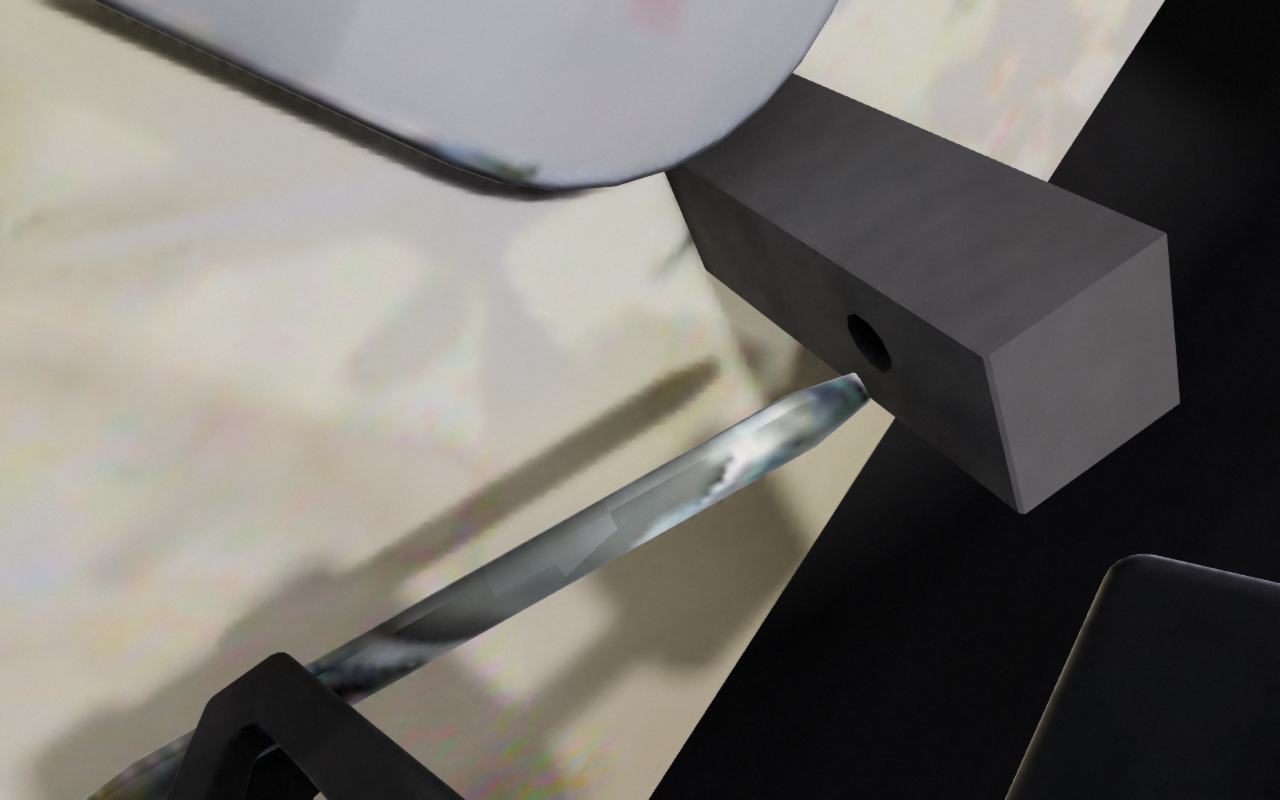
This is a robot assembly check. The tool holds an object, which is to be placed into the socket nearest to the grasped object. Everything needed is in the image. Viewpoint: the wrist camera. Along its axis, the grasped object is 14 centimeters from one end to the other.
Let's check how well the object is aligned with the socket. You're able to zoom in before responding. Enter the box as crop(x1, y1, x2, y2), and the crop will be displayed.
crop(670, 240, 970, 540)
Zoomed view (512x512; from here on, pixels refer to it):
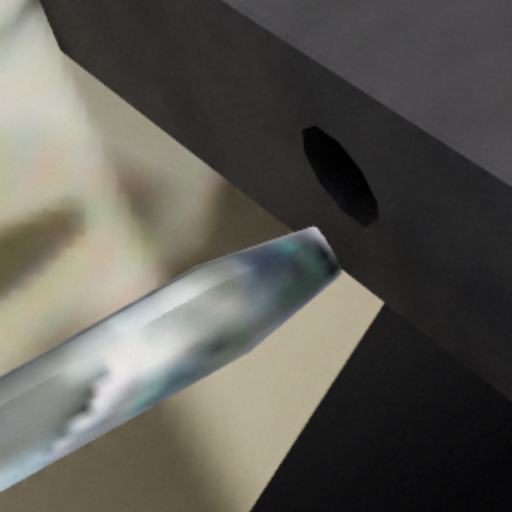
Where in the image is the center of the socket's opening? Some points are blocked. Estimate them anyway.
(339, 176)
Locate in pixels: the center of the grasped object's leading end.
(327, 250)
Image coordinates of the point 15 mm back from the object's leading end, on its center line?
(181, 331)
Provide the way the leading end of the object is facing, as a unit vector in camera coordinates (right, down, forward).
[0.87, -0.49, -0.05]
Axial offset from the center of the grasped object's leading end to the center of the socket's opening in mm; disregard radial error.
5 mm
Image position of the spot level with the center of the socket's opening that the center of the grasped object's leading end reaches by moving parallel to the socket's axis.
(371, 220)
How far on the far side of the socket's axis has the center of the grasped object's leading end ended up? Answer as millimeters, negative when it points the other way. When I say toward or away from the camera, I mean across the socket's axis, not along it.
0
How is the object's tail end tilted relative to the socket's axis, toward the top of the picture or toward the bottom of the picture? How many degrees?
5° up
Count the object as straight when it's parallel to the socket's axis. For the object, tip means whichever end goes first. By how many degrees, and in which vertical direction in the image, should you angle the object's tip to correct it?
5° up
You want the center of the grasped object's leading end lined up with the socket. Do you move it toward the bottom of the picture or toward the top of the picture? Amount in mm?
5 mm up
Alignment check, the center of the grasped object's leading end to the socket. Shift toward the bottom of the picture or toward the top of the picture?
Up
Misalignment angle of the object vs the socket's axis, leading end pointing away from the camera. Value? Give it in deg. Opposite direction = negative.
-10
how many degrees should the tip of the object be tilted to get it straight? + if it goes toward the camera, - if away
-10°
